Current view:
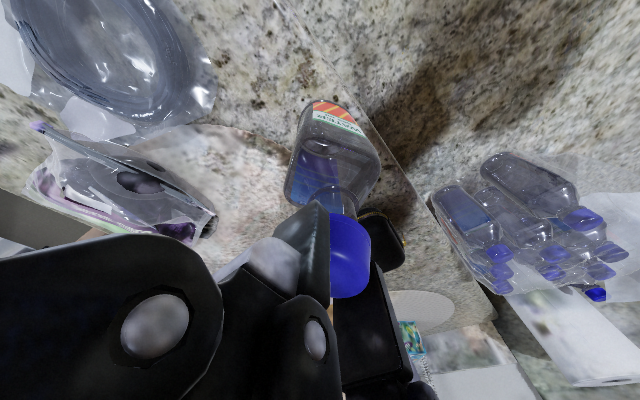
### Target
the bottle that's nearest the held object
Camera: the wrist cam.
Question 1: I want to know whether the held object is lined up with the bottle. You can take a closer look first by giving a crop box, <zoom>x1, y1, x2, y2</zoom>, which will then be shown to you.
<zoom>260, 140, 410, 290</zoom>
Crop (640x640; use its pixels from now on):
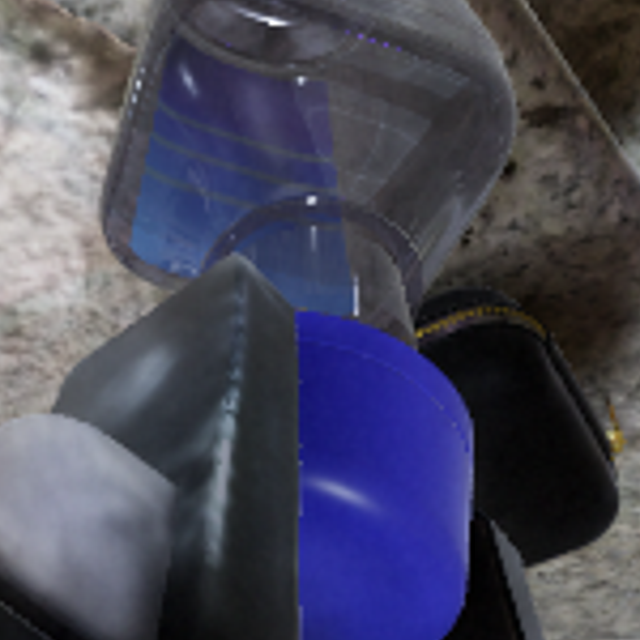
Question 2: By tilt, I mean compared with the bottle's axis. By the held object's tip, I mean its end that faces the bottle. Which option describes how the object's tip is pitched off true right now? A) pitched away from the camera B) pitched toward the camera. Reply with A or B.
A
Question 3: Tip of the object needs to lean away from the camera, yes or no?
No
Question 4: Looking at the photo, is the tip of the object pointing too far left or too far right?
It's pointing too far right.
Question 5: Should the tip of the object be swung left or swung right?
It should be swung left.
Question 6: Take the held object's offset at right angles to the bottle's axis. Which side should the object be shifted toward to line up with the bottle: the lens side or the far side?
the far side
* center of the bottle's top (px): [317, 371]
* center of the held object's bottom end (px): [314, 425]
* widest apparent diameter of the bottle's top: 204 px
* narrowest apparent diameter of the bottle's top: 141 px
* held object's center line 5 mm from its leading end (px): [304, 465]
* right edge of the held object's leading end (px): [474, 443]
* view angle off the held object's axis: 50°
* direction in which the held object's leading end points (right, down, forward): [0.23, -0.59, 0.77]
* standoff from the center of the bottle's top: 1.7 cm
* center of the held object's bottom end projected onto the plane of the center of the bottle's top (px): [304, 308]
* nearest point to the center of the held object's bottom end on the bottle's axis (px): [328, 489]
